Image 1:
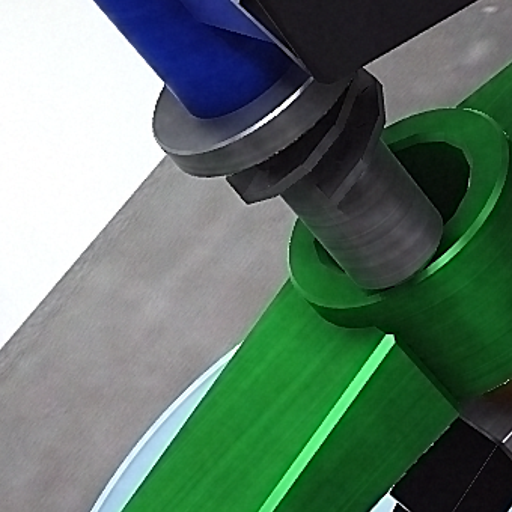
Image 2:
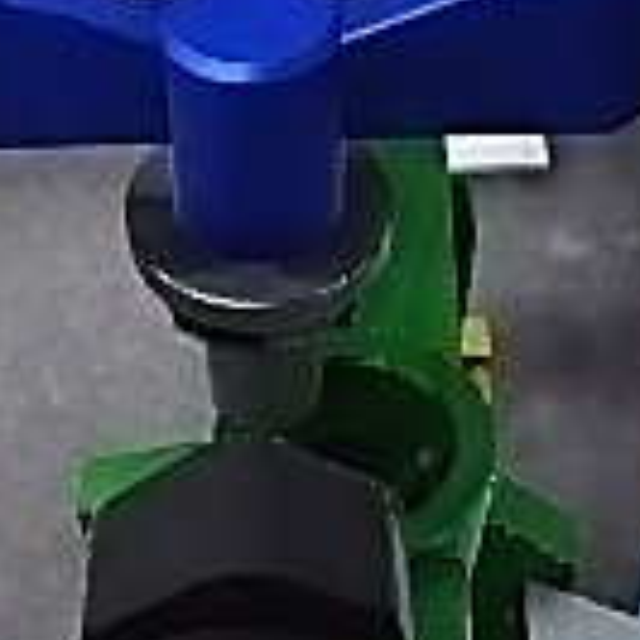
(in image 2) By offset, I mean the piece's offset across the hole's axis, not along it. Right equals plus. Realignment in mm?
9.5 mm
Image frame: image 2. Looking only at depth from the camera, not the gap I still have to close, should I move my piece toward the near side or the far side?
Toward the near side.
